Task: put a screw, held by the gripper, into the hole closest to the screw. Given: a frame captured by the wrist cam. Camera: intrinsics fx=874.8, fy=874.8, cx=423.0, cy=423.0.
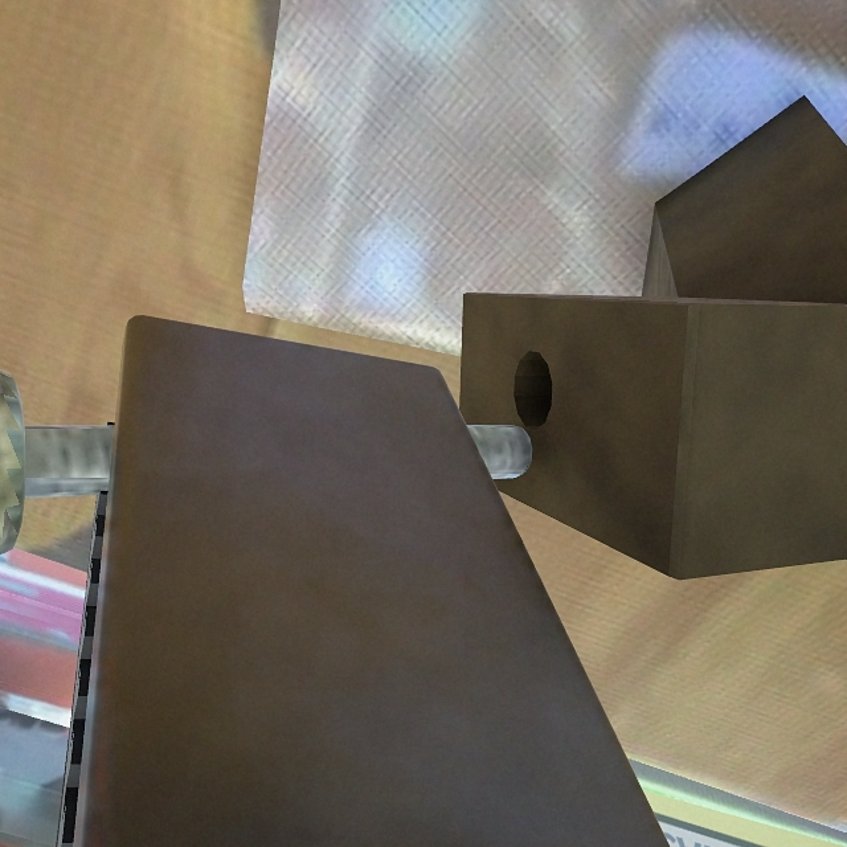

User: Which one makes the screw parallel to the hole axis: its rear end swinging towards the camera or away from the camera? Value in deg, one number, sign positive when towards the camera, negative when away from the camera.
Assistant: -10
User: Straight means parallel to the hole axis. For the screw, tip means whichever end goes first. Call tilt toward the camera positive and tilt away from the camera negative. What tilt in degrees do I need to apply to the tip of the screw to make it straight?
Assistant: +10°
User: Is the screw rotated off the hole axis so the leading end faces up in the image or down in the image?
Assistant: Down
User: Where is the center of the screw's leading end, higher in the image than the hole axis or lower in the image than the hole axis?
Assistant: Lower
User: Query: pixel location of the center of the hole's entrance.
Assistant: [532, 390]
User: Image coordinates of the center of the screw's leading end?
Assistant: [518, 451]
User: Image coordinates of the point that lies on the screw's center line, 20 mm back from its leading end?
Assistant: [315, 454]
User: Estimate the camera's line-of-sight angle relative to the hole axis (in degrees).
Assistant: 61
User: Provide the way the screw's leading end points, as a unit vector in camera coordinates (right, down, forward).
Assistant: [0.85, 0.00, 0.53]
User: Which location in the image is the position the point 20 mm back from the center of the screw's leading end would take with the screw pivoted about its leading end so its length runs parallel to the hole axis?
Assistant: [301, 462]
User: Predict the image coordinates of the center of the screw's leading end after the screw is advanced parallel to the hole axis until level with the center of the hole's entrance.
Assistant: [536, 450]
